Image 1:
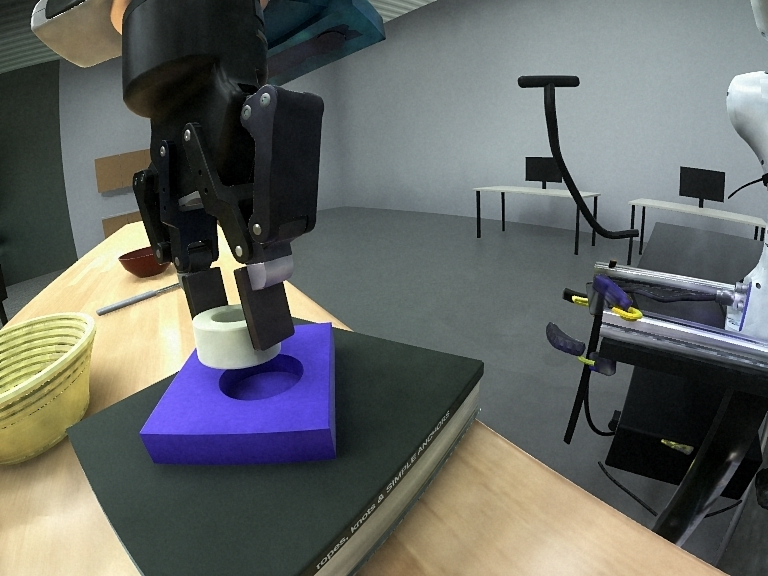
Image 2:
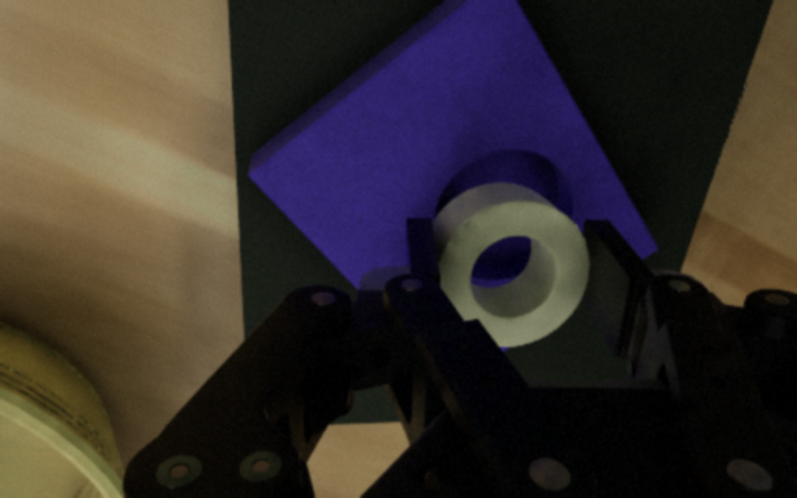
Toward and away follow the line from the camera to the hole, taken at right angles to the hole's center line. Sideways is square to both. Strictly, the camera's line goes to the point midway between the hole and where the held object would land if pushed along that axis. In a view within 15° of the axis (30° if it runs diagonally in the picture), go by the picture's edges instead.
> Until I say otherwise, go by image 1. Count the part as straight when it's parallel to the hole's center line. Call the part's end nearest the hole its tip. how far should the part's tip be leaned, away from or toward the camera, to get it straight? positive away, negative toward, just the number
+4°
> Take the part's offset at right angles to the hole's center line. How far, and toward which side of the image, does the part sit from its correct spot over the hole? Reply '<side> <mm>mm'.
left 8mm
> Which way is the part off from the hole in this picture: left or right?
left
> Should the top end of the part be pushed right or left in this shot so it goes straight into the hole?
Left.
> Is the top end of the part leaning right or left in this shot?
Right.
